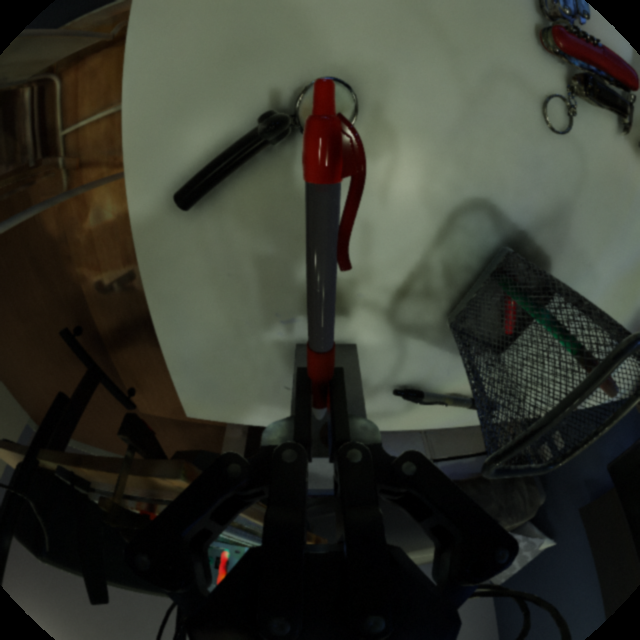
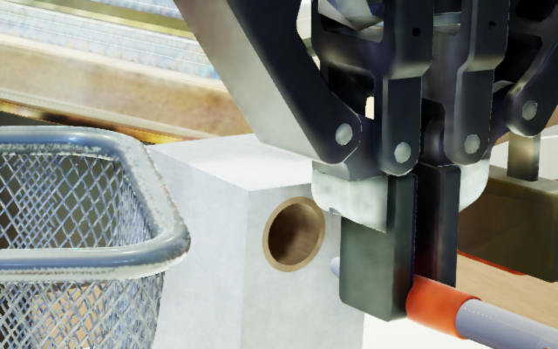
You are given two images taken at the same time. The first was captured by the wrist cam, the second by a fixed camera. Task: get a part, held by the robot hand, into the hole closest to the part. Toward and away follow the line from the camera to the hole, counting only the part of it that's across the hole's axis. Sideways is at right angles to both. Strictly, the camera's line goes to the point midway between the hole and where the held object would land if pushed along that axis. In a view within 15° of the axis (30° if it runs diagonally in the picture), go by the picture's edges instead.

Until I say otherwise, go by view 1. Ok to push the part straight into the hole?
No. Tilt the part's tail end 2.3° away from the camera, pivoting on its leading end. Move the part 11.1 mm right and 7.4 mm towards the camera. Then guide it straight in.
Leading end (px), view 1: (319, 416)
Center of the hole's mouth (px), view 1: (339, 434)
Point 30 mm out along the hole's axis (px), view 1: (343, 401)
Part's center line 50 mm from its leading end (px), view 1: (320, 351)
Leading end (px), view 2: (335, 264)
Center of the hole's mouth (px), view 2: (294, 234)
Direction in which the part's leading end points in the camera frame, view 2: [-0.58, -0.20, 0.79]
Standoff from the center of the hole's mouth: 5.0 mm
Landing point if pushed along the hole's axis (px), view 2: (323, 259)
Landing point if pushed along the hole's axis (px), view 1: (319, 421)
